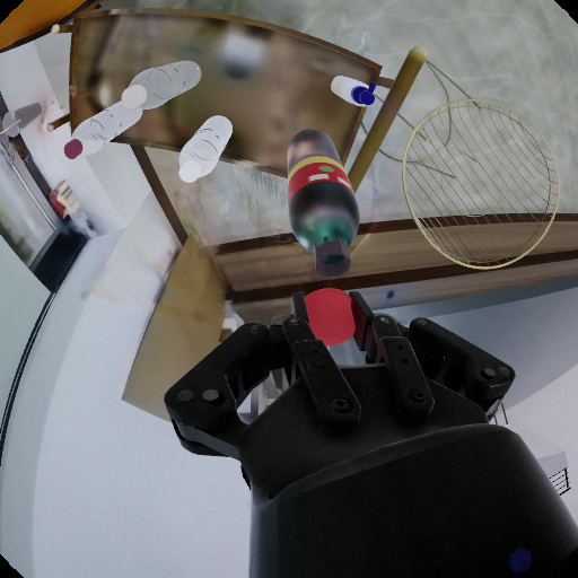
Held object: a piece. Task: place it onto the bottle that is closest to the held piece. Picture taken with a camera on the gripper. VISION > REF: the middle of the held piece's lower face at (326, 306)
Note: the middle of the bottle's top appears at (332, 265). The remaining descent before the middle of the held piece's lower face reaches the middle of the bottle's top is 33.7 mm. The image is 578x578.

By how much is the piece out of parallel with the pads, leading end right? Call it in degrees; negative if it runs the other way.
0

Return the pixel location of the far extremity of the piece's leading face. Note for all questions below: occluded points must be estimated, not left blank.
(328, 321)

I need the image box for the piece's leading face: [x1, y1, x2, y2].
[299, 287, 351, 321]

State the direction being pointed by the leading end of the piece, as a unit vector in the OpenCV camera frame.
[-0.03, -0.72, 0.69]

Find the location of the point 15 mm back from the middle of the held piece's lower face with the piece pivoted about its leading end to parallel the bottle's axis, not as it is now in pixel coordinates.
(328, 326)

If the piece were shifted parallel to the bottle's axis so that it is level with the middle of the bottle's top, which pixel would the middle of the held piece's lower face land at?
(320, 267)

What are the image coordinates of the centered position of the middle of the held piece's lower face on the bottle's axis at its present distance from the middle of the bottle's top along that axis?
(339, 304)
